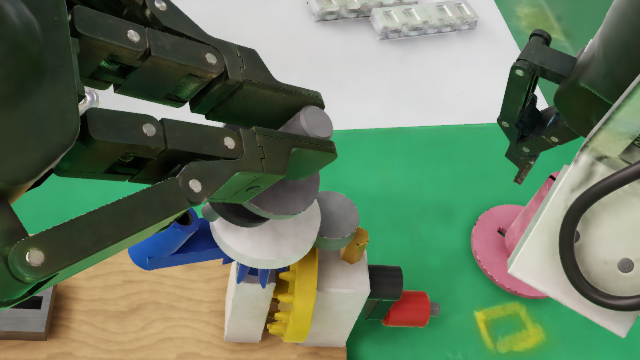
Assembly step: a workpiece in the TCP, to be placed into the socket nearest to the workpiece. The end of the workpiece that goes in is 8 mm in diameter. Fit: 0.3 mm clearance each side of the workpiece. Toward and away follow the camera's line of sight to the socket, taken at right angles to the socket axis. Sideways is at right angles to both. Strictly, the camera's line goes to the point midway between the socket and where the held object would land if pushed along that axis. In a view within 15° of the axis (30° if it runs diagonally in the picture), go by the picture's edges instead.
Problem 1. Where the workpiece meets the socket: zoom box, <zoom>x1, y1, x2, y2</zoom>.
<zoom>150, 160, 250, 260</zoom>
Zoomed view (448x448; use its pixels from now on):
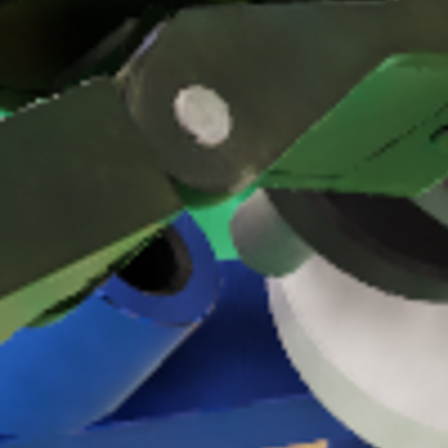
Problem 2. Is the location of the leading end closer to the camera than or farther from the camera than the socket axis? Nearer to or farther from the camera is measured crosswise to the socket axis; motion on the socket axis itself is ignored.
farther
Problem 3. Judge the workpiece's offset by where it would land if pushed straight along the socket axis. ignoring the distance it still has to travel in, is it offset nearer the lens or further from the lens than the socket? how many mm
further from the lens, 5.9 mm
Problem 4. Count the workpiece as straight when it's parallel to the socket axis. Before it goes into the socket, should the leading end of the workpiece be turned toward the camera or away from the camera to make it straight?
toward
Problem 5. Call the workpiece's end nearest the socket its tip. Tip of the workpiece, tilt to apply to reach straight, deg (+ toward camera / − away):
13°
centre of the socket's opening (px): (142, 249)
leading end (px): (264, 241)
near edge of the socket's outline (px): (120, 272)
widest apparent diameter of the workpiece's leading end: 86 px
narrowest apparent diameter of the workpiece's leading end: 68 px
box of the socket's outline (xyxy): [100, 210, 183, 288]
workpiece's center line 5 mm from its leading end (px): (290, 219)
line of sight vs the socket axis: 48°
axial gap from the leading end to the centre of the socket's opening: 5.4 mm
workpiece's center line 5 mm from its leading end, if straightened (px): (293, 210)
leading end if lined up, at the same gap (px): (173, 215)
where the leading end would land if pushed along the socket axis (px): (234, 273)
